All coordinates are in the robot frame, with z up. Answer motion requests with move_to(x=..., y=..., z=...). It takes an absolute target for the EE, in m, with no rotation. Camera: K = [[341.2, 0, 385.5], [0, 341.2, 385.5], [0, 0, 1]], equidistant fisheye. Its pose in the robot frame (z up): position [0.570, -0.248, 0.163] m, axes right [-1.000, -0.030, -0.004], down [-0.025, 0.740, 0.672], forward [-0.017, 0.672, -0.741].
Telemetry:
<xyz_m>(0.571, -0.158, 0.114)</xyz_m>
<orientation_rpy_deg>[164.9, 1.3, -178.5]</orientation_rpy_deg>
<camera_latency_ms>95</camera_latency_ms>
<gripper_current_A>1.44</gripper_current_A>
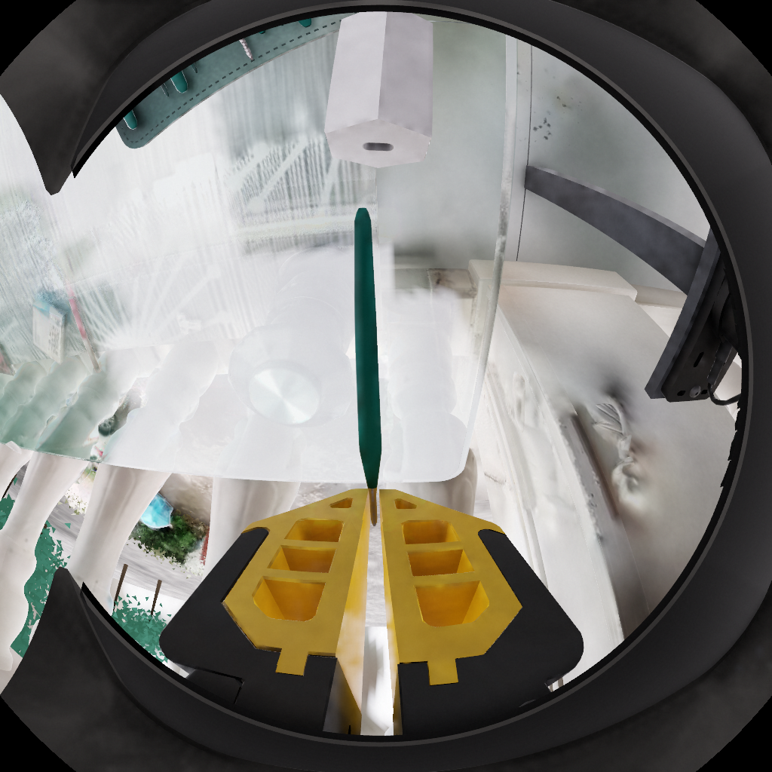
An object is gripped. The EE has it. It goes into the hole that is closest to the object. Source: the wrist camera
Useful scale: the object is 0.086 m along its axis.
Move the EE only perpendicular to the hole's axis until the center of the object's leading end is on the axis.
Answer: move_to(x=0.569, y=-0.156, z=0.110)
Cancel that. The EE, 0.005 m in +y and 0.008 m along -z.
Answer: move_to(x=0.571, y=-0.153, z=0.106)
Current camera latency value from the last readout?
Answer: 95 ms
